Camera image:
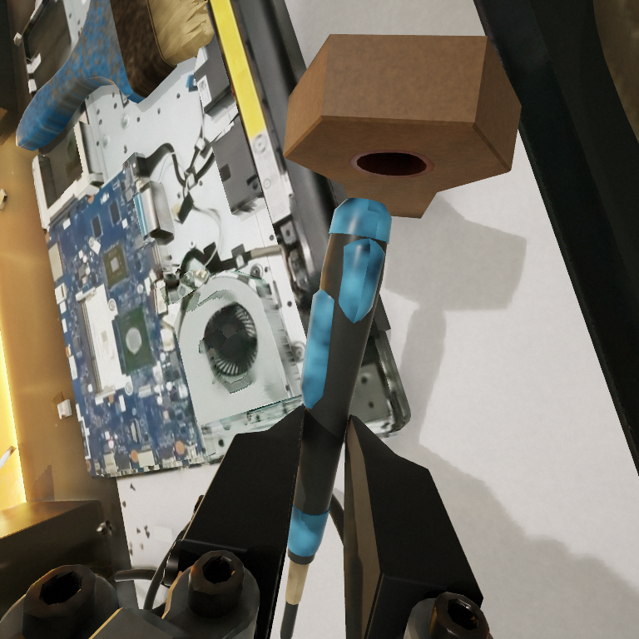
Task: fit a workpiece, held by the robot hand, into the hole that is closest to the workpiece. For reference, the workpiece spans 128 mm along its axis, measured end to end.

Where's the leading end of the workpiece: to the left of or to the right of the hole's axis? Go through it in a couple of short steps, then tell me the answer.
Leading end at [365, 203], hole at [391, 164]
Gap along the axis ≈ 9.8 mm
Pushed straight in, it lands at [370, 162]
Its miss has a component of 21.2 px to the left
Scale that way ≈ 4.05 px/mm
Offset = 21.2 / 4.05 = 5.2 mm
Answer: left

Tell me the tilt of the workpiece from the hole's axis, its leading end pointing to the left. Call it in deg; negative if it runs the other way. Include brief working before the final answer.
Leading end at [365, 203]
50 mm back along its center line: [330, 392]
If it were straight, that would be at [341, 395]
The difference has a component of 11.5 px to the left
At about 3.76 px/mm, that's 11.5 / 3.76 = 3.1 mm
Its rear end leans asin(3.1 / 50) = 4° that way, so its leading end points to the right
Answer: -4

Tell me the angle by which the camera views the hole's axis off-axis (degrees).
73

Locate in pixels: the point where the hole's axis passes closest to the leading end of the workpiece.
[386, 205]
